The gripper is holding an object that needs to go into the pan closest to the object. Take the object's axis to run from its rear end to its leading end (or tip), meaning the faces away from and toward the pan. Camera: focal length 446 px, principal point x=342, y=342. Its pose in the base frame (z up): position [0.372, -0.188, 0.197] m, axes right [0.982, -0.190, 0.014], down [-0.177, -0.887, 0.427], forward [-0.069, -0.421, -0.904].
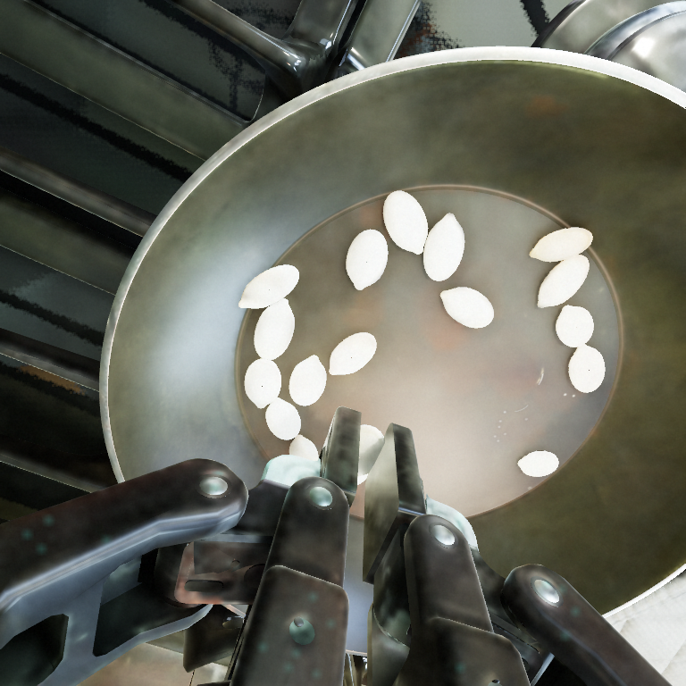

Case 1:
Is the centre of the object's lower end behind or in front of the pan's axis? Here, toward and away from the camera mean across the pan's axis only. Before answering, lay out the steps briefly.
Leading end at x=361, y=447, pan at x=452, y=448
Gap along the axis ≈ 2.8 mm
Pushed straight in, it lands at x=361, y=441
Its miss has a component of 25.0 px toward the viewer
Scale that way ≈ 2.72 px/mm
Offset = 25.0 / 2.72 = 9.2 mm
So: In front

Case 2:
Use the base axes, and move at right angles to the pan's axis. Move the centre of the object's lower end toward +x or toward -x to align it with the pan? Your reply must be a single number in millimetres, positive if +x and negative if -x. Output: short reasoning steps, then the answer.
Move to the right ≈ 25.5 mm, along [1.00, 0.05, 0.00]
Move away from the viewer ≈ 9.2 mm, along [0.05, -1.00, 0.00]
x: 25.5 × 1.0 + 9.2 × 0.05 = 26.0 mm
So: 26.0

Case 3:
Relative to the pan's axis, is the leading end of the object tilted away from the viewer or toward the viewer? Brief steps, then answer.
Leading end at x=361, y=447
10 mm back along its center line: x=357, y=475
If it were straight, that would be at x=363, y=471
The difference has a component of 2.9 px away from the viewer
At about 2.94 px/mm, that's 2.9 / 2.94 = 1.0 mm
Its rear end leans asin(1.0 / 10) = 6° that way, so its leading end points toward the viewer
So: Toward

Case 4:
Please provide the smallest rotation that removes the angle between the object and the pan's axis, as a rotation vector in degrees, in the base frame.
[-6, 11, 0]

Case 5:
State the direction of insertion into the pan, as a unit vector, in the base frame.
[0.00, 0.00, -1.00]

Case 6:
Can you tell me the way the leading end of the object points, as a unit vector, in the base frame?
[0.19, 0.11, -0.98]

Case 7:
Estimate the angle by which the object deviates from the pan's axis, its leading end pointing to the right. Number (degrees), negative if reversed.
11

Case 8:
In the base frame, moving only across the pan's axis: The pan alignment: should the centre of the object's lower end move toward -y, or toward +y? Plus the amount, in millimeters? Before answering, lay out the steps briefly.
Move to the right ≈ 25.5 mm, along [1.00, 0.05, 0.00]
Move away from the viewer ≈ 9.2 mm, along [0.05, -1.00, 0.00]
y: 25.5 × 0.05 + 9.2 × -1.0 = -7.9 mm
So: 7.9 mm -y

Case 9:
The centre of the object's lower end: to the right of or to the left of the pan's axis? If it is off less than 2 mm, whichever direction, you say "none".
Left

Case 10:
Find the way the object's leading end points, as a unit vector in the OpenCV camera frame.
[0.15, -0.55, 0.82]

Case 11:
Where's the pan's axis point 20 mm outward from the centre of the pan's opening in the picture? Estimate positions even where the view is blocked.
x=470, y=498

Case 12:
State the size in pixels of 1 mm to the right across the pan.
3.4
